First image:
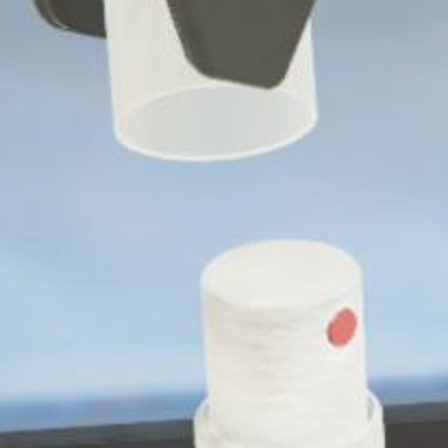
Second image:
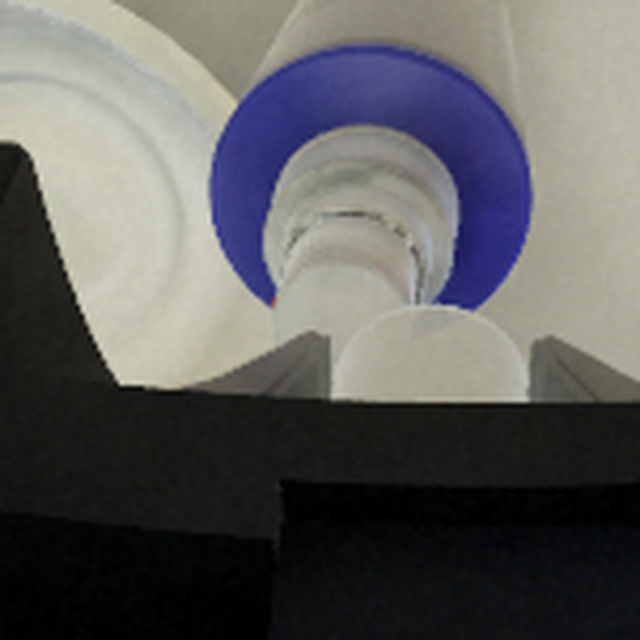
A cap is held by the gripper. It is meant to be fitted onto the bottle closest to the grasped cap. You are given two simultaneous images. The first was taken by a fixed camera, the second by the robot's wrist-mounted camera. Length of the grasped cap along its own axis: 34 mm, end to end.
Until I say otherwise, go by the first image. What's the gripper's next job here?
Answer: Move the cap 6.0 mm right and 9.7 mm closer to the camera. Then push it straight on.
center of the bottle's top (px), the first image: (280, 269)
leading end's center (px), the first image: (215, 122)
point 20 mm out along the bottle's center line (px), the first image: (269, 96)
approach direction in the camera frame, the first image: [0.05, 0.92, 0.38]
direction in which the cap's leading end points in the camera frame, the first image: [0.06, 0.92, 0.38]
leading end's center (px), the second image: (430, 388)
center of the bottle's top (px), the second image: (341, 325)
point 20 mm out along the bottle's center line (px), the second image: (327, 393)
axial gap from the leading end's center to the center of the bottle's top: 13.6 mm
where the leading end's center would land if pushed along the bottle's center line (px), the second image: (432, 342)
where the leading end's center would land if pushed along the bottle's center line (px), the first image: (223, 236)

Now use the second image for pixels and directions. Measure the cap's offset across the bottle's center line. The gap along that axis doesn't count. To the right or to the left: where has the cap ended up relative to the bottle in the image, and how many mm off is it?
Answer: To the right, 11.4 mm

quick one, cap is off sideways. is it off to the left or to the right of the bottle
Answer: to the right
